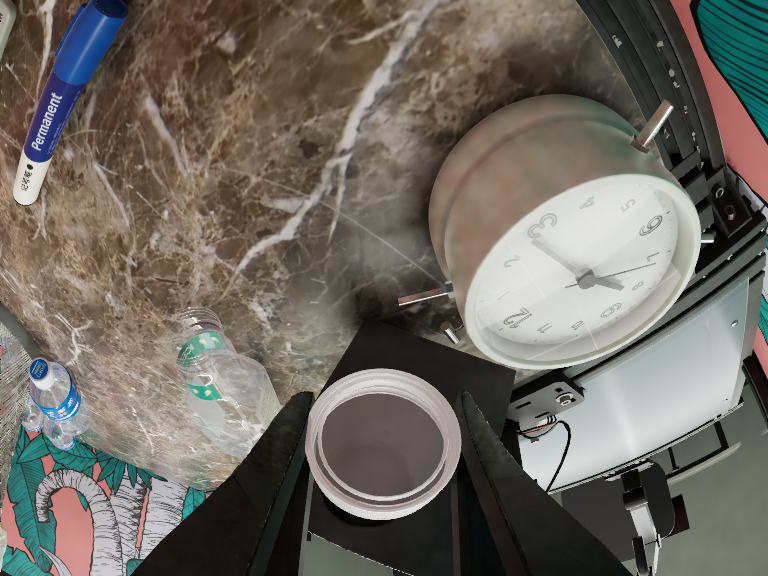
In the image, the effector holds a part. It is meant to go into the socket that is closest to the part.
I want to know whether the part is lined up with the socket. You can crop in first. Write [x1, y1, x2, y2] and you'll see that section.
[240, 336, 480, 576]
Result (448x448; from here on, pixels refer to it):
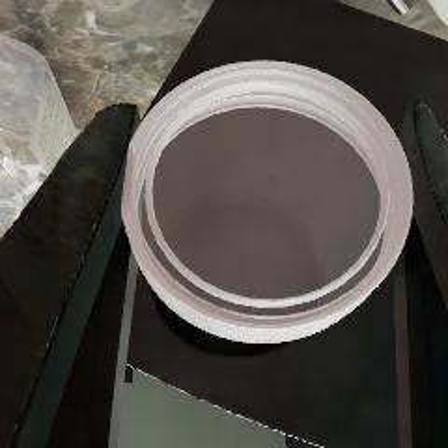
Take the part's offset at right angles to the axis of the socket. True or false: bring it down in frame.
False
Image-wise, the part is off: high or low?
Low
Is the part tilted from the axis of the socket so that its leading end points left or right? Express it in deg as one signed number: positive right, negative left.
-1
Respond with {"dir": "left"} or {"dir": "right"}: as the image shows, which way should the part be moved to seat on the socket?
{"dir": "left"}
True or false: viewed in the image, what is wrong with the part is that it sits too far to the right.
True
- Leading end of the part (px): (261, 216)
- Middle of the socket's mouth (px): (236, 272)
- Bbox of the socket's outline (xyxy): [147, 192, 324, 356]
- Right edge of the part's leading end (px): (390, 215)
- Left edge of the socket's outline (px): (147, 267)
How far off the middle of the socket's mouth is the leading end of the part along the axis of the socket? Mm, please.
Can't tell exactly from nearly end-on: roughly 57 to 74 mm. A side view would help.
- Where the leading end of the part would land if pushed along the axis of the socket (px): (249, 289)
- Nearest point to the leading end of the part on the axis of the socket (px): (240, 190)
